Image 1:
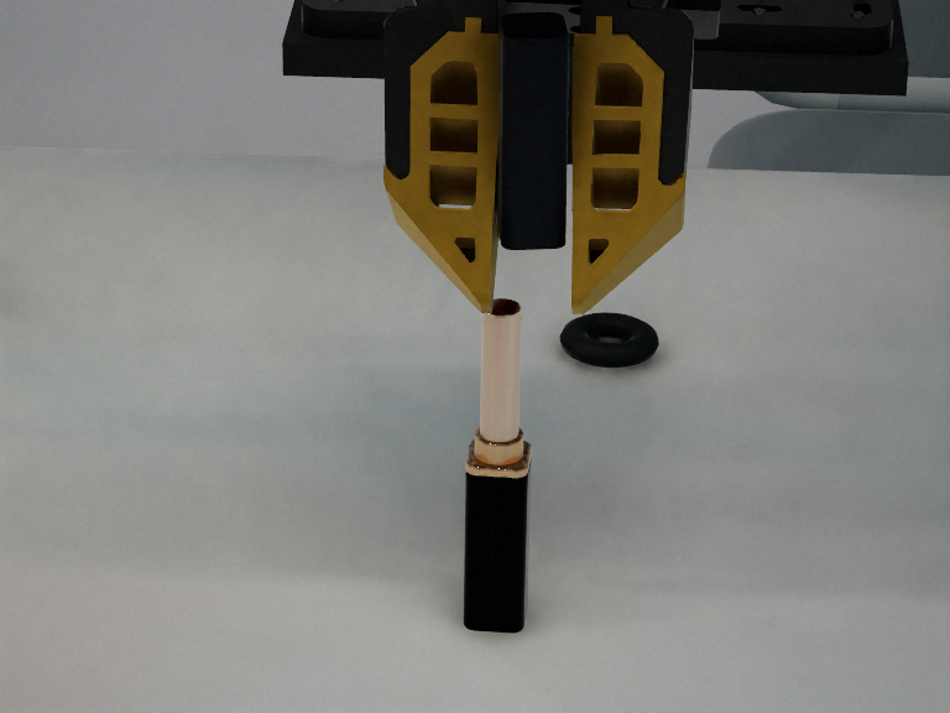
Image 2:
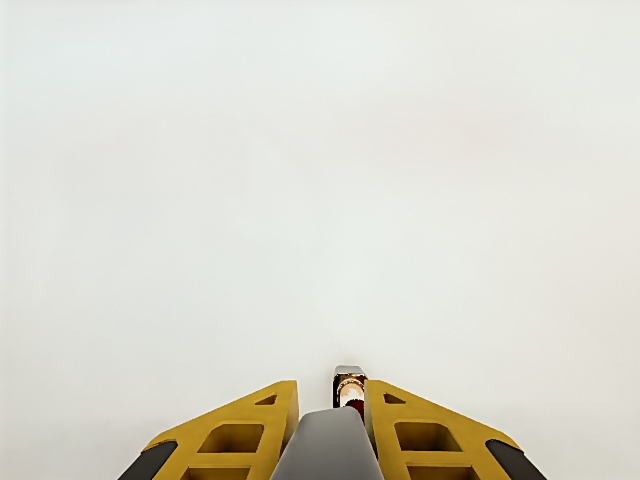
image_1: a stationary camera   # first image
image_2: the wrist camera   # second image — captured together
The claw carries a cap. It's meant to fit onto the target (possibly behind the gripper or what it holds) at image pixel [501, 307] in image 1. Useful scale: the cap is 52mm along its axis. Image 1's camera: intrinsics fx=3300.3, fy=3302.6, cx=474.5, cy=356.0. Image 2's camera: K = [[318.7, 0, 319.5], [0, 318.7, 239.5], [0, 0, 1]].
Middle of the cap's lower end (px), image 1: x=531, y=234
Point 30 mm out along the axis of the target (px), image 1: x=504, y=188
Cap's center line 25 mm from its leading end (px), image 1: x=532, y=135
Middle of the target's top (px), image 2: x=356, y=416
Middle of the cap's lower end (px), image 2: x=333, y=445
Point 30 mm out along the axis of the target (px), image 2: x=364, y=452
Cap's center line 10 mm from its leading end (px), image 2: x=332, y=459
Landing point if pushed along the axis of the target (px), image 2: x=334, y=425
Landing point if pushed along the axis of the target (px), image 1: x=529, y=303

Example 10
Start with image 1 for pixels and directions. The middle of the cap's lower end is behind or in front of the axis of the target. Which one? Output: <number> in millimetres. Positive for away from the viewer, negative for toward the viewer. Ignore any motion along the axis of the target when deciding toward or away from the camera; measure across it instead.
2.0

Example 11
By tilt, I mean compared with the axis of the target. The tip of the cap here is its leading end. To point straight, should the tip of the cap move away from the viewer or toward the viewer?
toward

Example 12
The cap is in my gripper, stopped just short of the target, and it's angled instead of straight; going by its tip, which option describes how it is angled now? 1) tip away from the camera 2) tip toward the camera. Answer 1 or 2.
1

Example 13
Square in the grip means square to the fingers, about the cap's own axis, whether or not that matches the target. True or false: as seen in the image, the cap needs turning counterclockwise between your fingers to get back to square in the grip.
False

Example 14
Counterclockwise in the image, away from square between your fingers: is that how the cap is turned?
Yes

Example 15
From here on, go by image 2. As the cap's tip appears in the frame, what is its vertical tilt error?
Tip tilted down
